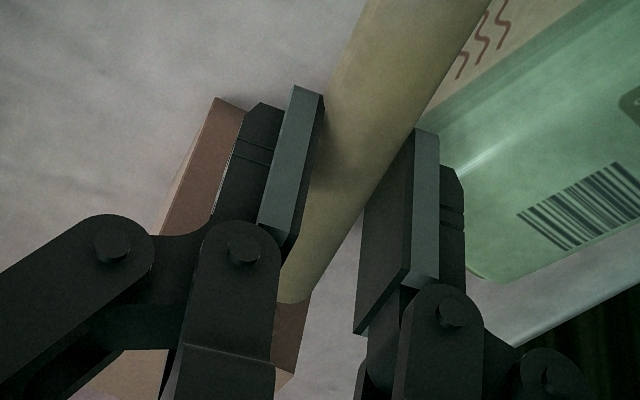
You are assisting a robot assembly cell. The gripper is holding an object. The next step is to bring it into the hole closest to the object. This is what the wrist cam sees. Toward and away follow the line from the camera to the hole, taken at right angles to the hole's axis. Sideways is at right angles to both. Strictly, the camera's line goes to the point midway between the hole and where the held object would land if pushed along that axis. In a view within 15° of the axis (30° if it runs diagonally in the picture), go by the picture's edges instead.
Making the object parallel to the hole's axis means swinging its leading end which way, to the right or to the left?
Left
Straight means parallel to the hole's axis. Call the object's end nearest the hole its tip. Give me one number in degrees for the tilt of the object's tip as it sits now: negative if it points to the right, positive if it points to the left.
-6.6°
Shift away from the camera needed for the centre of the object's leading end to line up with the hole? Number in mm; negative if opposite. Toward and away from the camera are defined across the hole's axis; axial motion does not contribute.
0
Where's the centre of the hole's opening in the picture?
x=248, y=311
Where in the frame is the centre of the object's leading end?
x=276, y=279
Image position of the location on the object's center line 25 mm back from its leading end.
x=308, y=221
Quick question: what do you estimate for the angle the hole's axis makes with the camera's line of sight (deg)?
34.5
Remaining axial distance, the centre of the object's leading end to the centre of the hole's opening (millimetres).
18 mm
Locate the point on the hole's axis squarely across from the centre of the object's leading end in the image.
x=275, y=278
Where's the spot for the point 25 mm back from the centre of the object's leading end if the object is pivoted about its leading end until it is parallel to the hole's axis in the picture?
x=320, y=227
